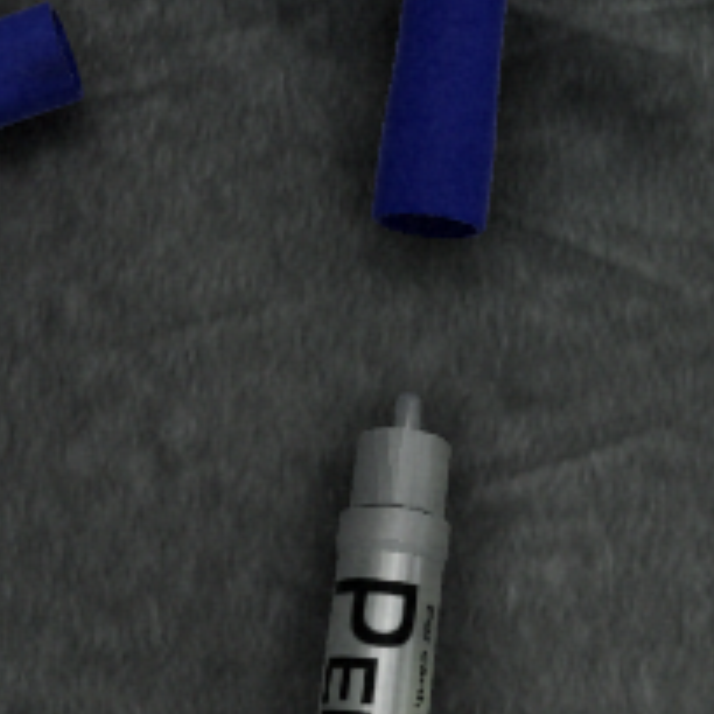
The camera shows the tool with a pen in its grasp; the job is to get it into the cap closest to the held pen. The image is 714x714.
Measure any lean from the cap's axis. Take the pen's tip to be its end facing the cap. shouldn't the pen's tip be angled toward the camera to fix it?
yes
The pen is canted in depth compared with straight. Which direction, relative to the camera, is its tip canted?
Away from the camera
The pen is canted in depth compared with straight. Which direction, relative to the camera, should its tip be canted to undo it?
Toward the camera
